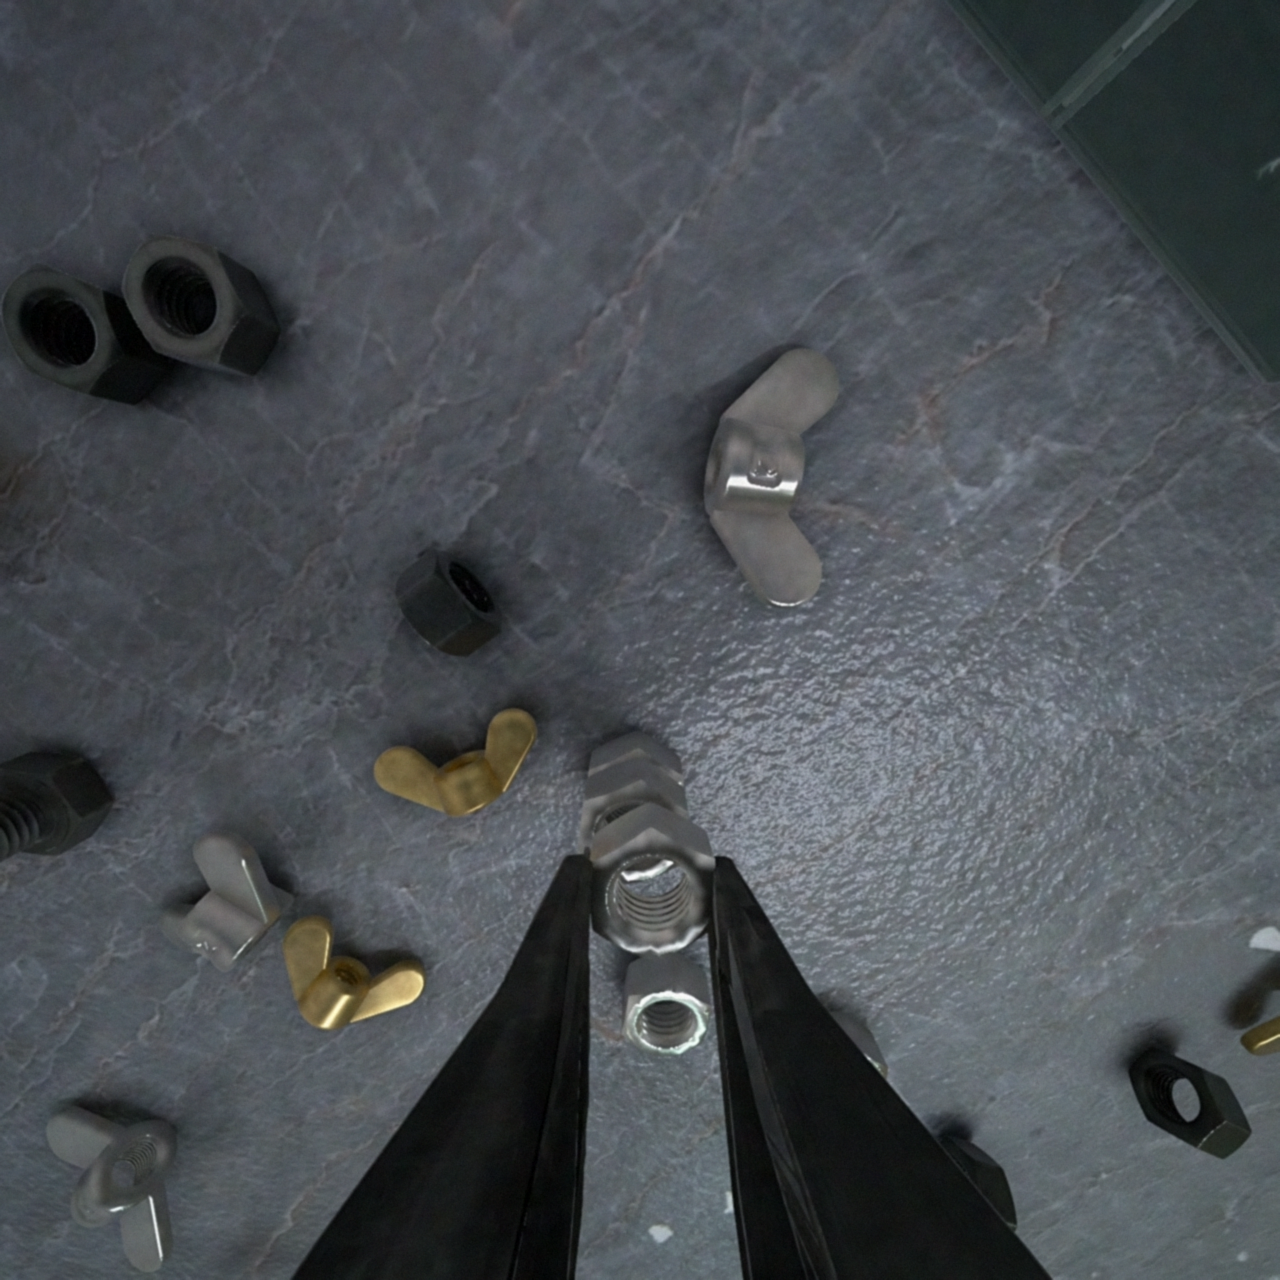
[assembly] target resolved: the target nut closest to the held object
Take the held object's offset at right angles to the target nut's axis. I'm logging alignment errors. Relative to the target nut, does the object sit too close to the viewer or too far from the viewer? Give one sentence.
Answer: It sits too far from the viewer.
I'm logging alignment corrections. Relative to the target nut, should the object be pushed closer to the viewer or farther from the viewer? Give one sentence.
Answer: It should be pushed closer to the viewer.
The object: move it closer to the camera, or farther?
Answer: Closer
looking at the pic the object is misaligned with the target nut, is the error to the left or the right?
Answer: to the right
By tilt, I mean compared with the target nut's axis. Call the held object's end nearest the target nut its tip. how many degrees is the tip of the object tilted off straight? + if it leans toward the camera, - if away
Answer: -7°
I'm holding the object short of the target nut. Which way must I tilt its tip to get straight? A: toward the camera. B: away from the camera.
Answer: A
